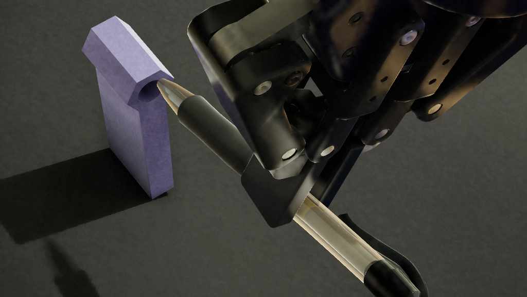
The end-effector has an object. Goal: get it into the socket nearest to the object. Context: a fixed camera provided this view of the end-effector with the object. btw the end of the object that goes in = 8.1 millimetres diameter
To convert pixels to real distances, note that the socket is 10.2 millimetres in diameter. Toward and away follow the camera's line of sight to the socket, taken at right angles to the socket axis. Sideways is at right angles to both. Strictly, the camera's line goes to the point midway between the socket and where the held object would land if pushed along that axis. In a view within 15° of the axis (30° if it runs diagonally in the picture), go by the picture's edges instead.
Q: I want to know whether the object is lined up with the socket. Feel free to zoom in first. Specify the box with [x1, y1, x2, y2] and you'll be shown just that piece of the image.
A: [90, 40, 220, 170]
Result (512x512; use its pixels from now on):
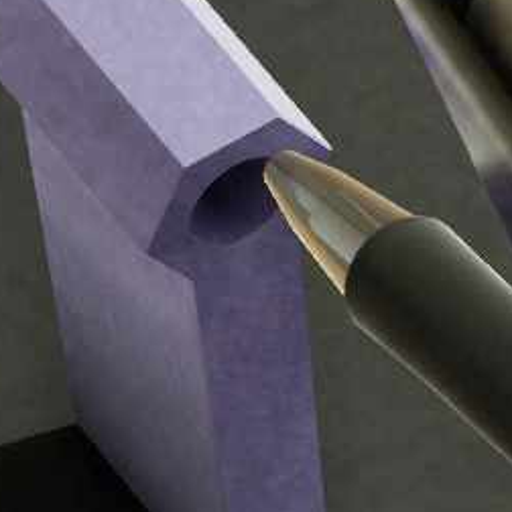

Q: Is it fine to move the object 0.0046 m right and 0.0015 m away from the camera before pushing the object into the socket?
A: No. That move goes the wrong way. Tilt the object's back end 6° left and 7° away from the camera, pivoting on its leading end. Shift the object 0.0046 m left and 0.0015 m away from the camera. Then push it straight in.
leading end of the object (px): (280, 167)
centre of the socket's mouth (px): (239, 202)
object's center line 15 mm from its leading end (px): (381, 255)
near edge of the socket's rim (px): (217, 176)
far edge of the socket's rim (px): (260, 226)
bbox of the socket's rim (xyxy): [189, 156, 288, 247]
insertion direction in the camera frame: [-0.57, -0.65, 0.50]
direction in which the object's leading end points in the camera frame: [-0.60, -0.52, 0.60]
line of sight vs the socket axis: 56°
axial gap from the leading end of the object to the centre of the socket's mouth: 0.0011 m
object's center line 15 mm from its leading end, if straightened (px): (375, 279)
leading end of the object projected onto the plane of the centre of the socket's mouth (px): (273, 159)
